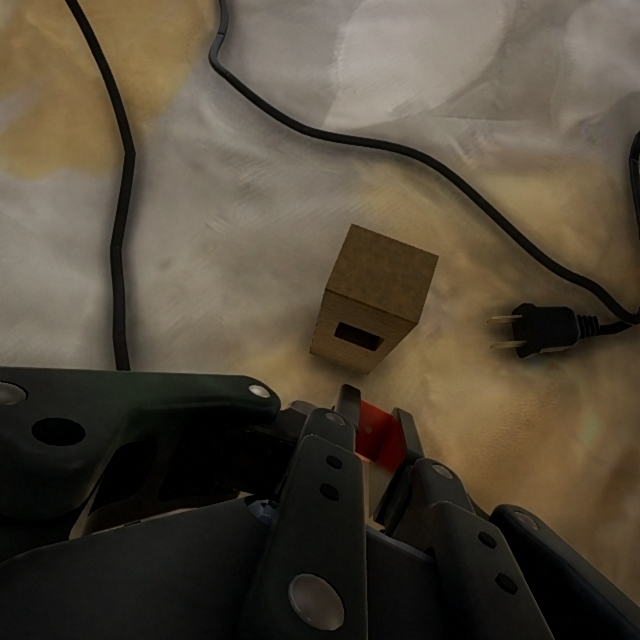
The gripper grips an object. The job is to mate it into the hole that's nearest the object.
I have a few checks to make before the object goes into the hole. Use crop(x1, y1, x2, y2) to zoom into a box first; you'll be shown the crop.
crop(300, 240, 500, 440)
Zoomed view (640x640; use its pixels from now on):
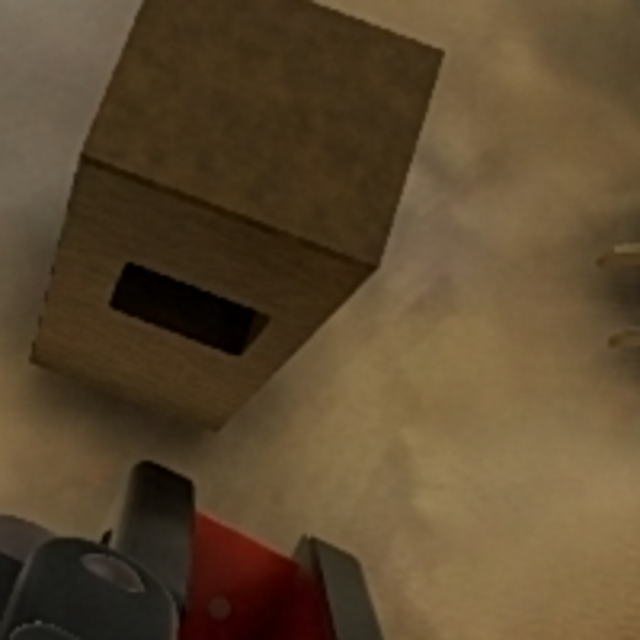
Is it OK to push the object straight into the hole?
Not yet. Swing the object's rear end 4.0° right, pivoting on its leading end. Twist it 11.5° counterclockwise, as seen from its rear end. Shift the object 11.6 mm left and 1.8 mm to the near side. Then slide it straight in.
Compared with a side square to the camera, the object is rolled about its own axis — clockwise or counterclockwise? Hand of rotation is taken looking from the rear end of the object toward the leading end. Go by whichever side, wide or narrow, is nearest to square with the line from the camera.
Clockwise
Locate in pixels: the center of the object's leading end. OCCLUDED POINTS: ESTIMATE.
(219,536)
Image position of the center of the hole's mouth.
(185,311)
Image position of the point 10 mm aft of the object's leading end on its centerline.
(184,623)
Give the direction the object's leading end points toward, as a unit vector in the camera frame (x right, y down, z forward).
[0.42, -0.85, 0.34]
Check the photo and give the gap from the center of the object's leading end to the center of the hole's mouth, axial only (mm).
22.5 mm
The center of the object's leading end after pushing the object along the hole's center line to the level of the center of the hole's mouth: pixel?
(280,350)
